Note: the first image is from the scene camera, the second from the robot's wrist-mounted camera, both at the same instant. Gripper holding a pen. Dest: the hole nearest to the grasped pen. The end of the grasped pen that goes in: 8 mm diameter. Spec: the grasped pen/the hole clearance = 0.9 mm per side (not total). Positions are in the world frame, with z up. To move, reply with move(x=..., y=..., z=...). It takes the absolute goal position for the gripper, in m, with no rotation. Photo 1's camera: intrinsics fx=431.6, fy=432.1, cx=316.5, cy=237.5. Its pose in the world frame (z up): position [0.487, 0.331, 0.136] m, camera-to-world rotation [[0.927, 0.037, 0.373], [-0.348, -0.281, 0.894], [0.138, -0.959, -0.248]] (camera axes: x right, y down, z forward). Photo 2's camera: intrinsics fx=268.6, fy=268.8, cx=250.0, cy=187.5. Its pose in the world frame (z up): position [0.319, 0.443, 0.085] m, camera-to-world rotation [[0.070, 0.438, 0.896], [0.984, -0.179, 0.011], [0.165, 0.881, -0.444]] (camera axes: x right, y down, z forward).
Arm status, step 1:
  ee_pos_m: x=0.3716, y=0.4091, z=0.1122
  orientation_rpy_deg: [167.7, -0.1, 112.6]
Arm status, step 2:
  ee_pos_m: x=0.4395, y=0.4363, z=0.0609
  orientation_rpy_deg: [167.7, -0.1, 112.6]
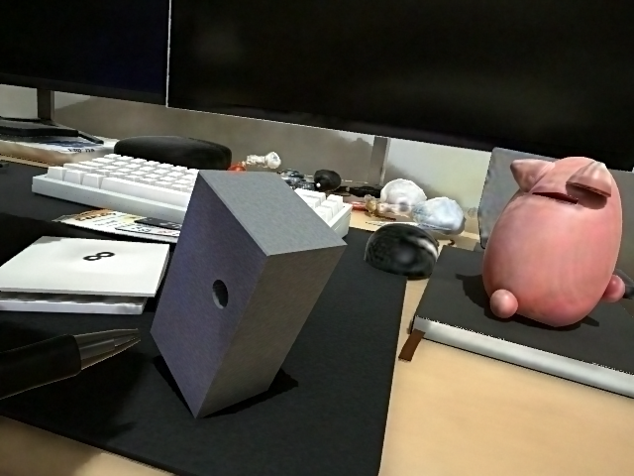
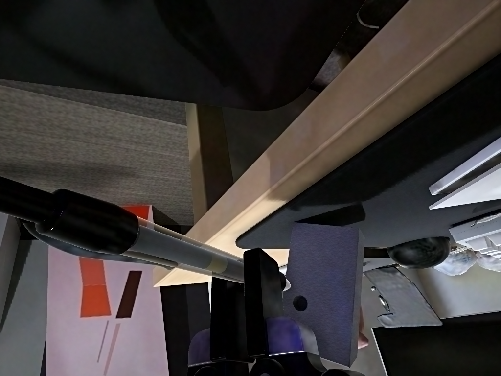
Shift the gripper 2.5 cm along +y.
move(x=0.4395, y=0.4613, z=0.0609)

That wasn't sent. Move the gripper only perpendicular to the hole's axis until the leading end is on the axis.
move(x=0.4407, y=0.4335, z=0.0706)
